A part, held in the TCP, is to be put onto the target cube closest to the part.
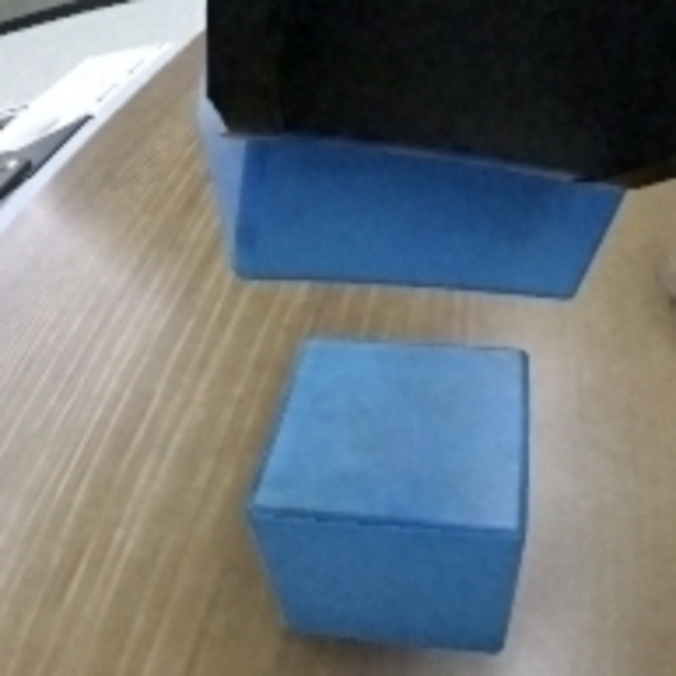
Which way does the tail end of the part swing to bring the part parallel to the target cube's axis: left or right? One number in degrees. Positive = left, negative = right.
19
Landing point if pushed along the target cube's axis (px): [396, 430]
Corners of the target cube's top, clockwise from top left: [299, 333], [531, 342], [528, 538], [239, 514]
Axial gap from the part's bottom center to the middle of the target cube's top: 30.6 mm

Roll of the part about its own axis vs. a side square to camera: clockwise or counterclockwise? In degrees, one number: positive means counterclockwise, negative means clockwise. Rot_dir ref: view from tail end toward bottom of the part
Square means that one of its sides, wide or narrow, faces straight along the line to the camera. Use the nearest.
22
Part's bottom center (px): [369, 191]
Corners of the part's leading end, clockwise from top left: [196, 114], [457, 138], [577, 305], [227, 286]

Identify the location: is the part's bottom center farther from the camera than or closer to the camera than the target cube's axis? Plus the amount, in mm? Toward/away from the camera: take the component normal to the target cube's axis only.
Closer, 1.5 mm

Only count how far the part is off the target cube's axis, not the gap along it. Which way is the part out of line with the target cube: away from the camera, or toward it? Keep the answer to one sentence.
It is out of line toward the camera.

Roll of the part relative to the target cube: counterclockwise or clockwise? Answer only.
Counterclockwise

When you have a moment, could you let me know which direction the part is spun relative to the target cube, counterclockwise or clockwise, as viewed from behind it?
Counterclockwise
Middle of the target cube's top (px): [398, 420]
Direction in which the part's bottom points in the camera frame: [-0.15, 0.59, 0.79]
